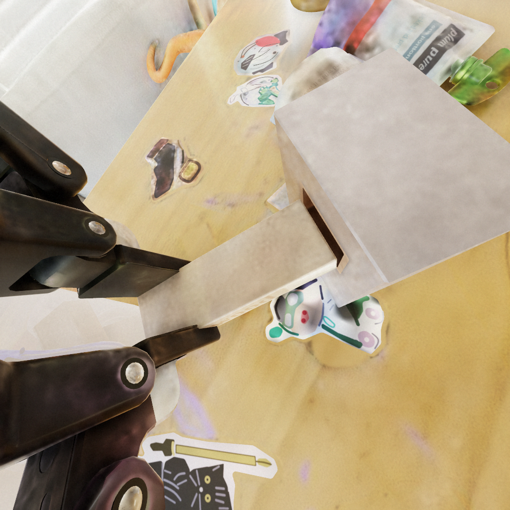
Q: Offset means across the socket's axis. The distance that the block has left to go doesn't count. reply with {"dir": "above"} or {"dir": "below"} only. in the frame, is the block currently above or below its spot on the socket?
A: {"dir": "below"}

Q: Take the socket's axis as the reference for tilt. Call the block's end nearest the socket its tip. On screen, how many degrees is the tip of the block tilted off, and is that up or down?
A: 3°, up

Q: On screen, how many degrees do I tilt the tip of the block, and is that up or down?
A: 3°, down

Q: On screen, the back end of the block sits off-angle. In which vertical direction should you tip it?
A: Up

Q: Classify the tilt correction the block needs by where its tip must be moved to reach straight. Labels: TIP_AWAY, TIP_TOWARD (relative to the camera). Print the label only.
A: TIP_AWAY

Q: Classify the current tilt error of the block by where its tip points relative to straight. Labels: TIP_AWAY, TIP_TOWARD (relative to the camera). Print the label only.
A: TIP_TOWARD
